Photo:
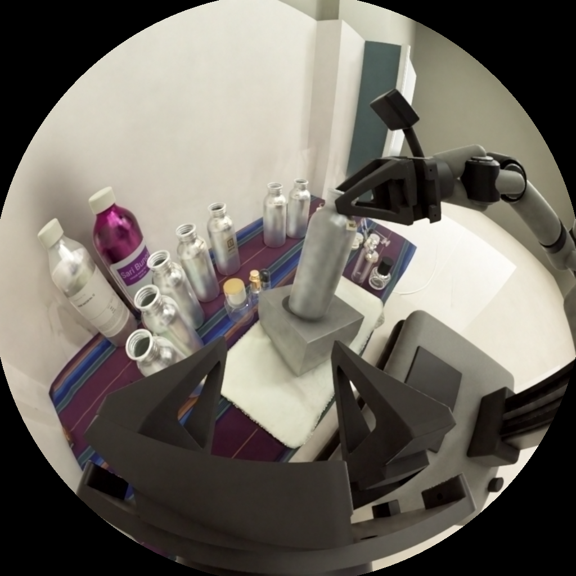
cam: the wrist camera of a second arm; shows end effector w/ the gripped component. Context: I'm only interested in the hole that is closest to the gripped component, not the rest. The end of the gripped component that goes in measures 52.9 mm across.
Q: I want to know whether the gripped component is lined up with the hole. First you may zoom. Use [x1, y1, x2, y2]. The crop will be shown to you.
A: [210, 130, 440, 360]
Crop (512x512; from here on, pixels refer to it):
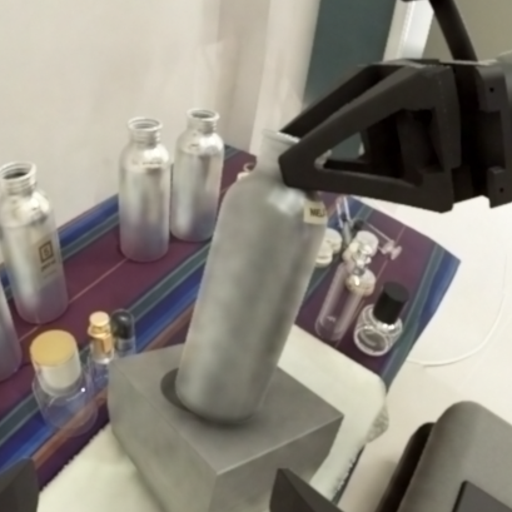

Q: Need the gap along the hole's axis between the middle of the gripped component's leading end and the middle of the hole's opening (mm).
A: 4.3 mm

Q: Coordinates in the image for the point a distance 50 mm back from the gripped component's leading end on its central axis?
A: (242, 323)

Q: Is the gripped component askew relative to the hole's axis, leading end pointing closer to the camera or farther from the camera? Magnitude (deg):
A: Farther, 1 degree

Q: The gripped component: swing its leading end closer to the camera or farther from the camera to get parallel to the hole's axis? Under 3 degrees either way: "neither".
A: neither

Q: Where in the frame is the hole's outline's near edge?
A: (197, 414)

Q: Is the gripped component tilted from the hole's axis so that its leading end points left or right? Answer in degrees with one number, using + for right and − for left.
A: -6

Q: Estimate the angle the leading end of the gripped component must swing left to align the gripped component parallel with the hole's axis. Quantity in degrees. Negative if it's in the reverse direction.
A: -6

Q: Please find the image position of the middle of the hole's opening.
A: (203, 388)

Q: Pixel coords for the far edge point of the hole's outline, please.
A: (208, 366)

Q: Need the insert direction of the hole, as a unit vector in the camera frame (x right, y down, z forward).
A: [-0.11, 0.86, 0.50]

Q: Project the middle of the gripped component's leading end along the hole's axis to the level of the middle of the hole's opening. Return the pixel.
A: (216, 400)

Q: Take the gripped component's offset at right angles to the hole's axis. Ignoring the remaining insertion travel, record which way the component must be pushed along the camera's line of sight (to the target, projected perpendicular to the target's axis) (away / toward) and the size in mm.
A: Away, 10.0 mm

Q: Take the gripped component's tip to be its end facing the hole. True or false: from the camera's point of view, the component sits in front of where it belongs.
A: True

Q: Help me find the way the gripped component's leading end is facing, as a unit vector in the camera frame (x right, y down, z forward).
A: [-0.21, 0.82, 0.52]

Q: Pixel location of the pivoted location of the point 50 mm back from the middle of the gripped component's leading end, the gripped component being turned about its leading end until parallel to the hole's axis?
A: (232, 320)

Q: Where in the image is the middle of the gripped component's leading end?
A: (217, 395)
